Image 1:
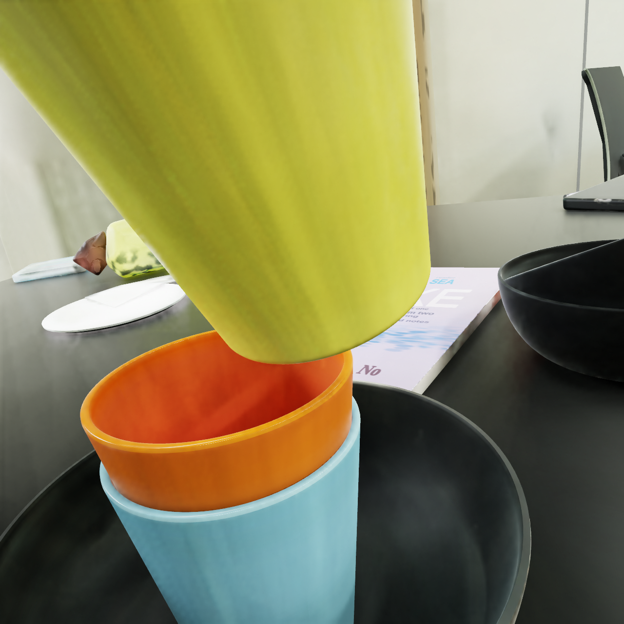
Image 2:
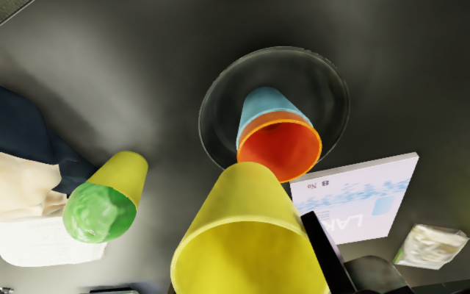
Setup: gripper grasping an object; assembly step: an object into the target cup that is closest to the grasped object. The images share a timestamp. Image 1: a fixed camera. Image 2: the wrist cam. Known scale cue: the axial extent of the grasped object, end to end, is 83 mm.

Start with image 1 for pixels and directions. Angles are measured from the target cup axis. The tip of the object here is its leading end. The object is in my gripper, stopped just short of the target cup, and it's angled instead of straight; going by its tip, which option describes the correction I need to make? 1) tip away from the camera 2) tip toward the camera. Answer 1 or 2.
2
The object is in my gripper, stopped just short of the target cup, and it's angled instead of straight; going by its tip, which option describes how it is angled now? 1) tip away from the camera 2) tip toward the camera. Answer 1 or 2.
1
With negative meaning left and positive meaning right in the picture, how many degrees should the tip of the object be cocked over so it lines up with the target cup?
-14°
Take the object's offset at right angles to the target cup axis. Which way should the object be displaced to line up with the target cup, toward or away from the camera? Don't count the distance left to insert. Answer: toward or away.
away
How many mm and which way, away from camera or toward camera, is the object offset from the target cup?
16.3 mm toward the camera.
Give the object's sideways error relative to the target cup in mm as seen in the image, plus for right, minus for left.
+31.4 mm
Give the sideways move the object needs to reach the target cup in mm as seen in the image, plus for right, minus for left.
-31.4 mm
